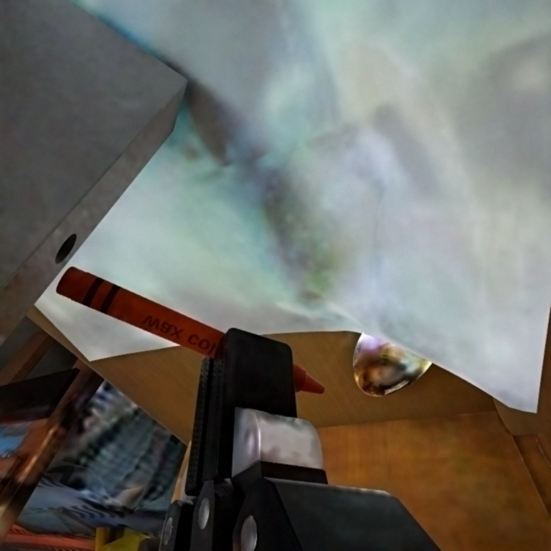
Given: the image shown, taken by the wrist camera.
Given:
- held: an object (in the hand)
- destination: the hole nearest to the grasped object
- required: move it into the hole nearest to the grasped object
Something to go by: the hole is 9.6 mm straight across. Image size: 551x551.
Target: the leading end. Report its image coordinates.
(63, 279)
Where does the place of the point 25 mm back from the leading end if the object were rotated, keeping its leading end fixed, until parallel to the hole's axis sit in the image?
(154, 322)
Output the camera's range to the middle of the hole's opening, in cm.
11.3 cm
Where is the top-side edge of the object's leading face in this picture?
(71, 265)
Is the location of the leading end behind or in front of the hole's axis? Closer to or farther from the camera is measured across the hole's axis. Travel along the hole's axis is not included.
in front
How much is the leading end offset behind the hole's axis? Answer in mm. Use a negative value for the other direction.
-7.1
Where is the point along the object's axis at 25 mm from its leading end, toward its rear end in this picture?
(156, 318)
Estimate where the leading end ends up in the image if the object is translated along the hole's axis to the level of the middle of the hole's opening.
(42, 269)
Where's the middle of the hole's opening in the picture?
(66, 248)
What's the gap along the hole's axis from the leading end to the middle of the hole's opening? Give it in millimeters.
5.3 mm
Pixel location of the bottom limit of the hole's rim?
(56, 263)
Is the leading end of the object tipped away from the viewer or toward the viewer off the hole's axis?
toward
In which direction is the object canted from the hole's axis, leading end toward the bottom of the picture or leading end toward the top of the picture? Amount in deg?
2.3° down
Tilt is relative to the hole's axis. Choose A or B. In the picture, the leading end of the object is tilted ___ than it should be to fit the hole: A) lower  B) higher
A
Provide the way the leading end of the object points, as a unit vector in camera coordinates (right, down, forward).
[-0.85, -0.44, -0.29]
